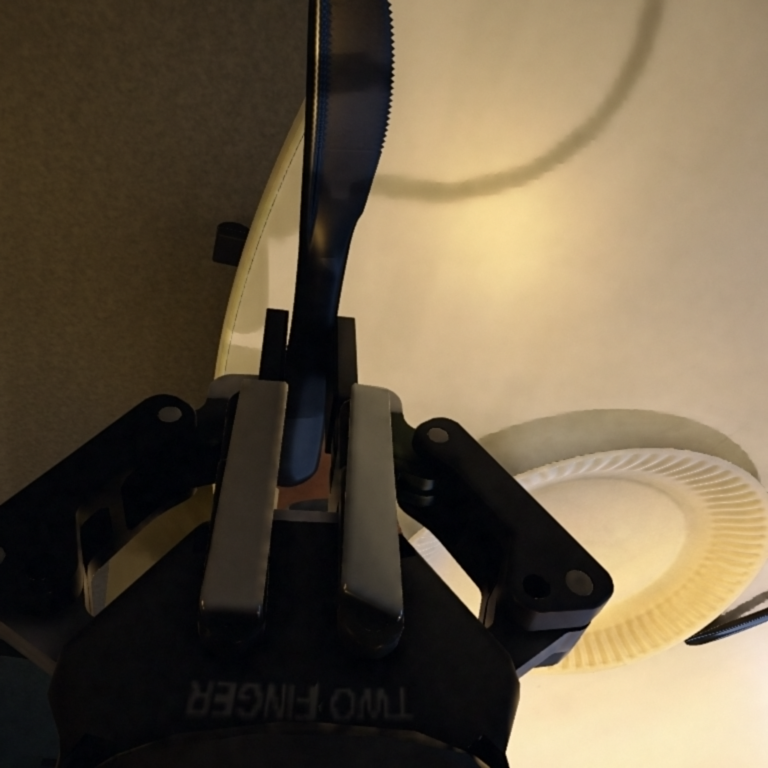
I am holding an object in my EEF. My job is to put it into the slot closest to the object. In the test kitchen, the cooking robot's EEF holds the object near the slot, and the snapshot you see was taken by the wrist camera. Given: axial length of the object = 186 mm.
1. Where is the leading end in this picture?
(290, 485)
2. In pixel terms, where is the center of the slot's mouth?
(317, 506)
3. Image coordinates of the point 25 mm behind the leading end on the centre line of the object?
(295, 442)
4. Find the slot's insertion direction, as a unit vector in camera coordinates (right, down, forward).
[-0.21, 0.75, 0.63]
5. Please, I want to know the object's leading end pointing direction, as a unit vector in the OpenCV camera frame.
[-0.17, 0.69, 0.70]
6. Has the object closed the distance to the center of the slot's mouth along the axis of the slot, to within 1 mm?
No
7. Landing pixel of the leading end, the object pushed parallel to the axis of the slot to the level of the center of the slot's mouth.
(284, 514)
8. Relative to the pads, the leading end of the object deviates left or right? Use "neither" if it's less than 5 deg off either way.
neither
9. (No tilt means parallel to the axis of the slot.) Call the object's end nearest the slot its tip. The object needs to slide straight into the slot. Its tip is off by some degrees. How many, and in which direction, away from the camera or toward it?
5 degrees, away from the camera.
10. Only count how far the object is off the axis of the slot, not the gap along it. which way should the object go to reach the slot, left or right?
right
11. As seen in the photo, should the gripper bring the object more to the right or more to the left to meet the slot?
It should bring it more to the right.
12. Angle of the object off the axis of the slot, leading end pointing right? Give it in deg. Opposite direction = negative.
2
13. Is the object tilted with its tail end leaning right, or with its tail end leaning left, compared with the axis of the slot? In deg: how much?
2 deg left
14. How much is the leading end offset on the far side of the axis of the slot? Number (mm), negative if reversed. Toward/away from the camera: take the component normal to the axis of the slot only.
-7
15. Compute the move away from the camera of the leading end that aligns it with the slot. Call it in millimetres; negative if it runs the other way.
7
